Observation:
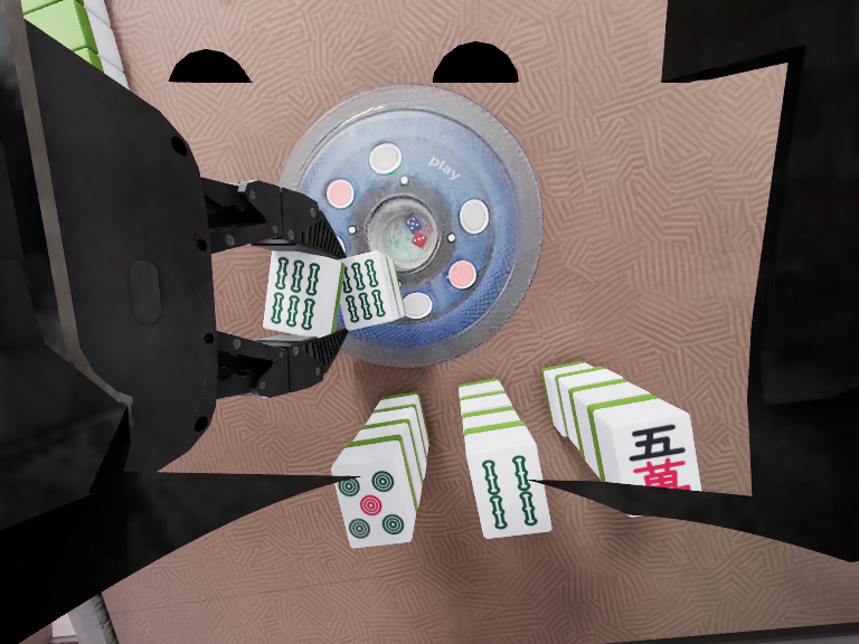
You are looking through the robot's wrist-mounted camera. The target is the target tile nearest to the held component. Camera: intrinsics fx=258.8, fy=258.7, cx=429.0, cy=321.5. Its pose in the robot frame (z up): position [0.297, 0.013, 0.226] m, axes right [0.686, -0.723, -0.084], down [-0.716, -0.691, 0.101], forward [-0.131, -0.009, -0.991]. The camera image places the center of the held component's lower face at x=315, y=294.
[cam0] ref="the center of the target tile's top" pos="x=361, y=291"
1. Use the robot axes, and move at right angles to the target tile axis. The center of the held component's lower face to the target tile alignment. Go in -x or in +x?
+x
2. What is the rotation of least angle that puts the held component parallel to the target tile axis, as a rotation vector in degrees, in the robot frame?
[-1, -1, 0]
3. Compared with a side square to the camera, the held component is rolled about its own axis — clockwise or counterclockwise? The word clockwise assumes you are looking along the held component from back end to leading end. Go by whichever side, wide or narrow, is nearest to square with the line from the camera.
Clockwise
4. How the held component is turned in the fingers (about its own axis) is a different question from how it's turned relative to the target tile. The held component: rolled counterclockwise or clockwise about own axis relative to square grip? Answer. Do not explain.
Clockwise
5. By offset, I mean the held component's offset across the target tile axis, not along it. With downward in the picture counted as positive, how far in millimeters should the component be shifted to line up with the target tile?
-2.7 mm
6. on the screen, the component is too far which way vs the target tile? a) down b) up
a
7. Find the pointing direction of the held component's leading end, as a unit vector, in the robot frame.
[-0.02, 0.02, -1.00]
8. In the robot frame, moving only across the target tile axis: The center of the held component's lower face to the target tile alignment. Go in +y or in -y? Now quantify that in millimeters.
21.5 mm -y
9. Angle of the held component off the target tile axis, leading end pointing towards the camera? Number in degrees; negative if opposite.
-1
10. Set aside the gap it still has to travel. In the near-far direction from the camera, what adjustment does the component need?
Move it nearer the camera.
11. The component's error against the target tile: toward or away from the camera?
Away
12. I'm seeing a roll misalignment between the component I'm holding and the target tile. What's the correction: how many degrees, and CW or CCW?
23° CCW
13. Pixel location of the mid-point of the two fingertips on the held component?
x=332, y=294
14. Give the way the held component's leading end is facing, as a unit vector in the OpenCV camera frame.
[0.06, -0.10, 0.99]
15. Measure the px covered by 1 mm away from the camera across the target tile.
1.4
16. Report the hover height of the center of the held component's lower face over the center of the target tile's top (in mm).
3.0
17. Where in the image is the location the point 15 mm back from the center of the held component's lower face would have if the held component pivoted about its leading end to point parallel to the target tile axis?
x=303, y=294
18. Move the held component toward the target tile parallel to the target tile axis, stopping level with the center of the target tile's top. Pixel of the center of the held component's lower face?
x=318, y=294
